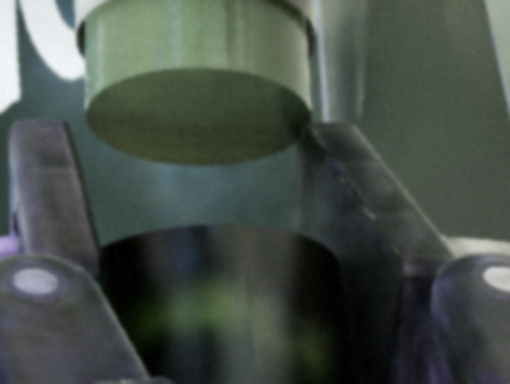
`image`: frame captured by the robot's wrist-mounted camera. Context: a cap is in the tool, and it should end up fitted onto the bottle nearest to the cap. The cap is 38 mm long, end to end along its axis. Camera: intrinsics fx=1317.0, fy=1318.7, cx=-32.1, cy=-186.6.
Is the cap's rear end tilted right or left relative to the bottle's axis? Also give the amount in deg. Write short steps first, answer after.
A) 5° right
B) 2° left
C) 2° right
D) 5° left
Leading end at (201, 280)
10 mm back along its center line: (212, 371)
If it were straight, that would be at (204, 372)
The difference has a component of 7.9 px right
At about 9.4 px/mm, that's 7.9 / 9.4 = 0.8 mm
Its rear end leans asin(0.8 / 10) = 5° that way, so its leading end points left
=> A
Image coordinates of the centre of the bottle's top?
(196, 120)
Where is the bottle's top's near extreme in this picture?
(195, 66)
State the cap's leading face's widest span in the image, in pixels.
274 px
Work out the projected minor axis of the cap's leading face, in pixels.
102 px
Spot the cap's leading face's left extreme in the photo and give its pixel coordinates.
(66, 288)
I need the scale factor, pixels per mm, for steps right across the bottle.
8.3
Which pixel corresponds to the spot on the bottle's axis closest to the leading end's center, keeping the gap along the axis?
(202, 281)
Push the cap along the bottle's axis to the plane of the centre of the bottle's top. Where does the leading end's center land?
(196, 118)
